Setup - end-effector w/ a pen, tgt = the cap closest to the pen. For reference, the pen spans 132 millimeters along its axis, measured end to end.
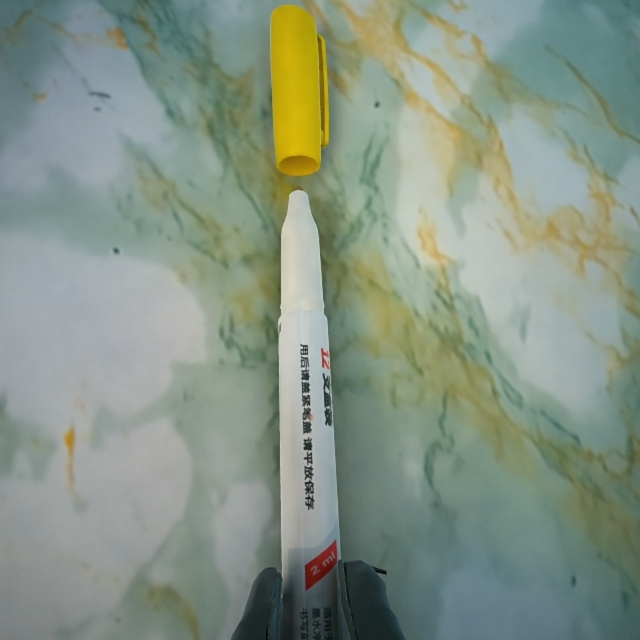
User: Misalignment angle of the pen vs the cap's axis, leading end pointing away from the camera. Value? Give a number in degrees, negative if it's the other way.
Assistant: 8
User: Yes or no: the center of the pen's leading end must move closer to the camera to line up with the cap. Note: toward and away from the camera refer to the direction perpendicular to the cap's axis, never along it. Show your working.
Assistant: Leading end at (298, 186), cap at (298, 166)
Gap along the axis ≈ 8.5 mm
Pushed straight in, it lands at (296, 152)
Its miss has a component of 13.5 px closer to the camera
Scale that way ≈ 2.21 px/mm
Offset = 13.5 / 2.21 = 6.1 mm
So: No
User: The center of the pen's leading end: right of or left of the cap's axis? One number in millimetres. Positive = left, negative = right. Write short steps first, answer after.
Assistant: Leading end at (298, 186), cap at (298, 166)
Gap along the axis ≈ 8.5 mm
Pushed straight in, it lands at (296, 152)
Its miss has a component of 1.2 px left
Scale that way ≈ 4.25 px/mm
Offset = 1.2 / 4.25 = 0.3 mm
So: 0.3
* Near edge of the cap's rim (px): (298, 155)
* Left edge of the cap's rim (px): (279, 166)
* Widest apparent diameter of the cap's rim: 39 px
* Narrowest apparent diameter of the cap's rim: 20 px
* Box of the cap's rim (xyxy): [279, 155, 318, 175]
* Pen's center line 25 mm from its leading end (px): (301, 285)
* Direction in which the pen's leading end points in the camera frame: [-0.04, -0.92, 0.38]
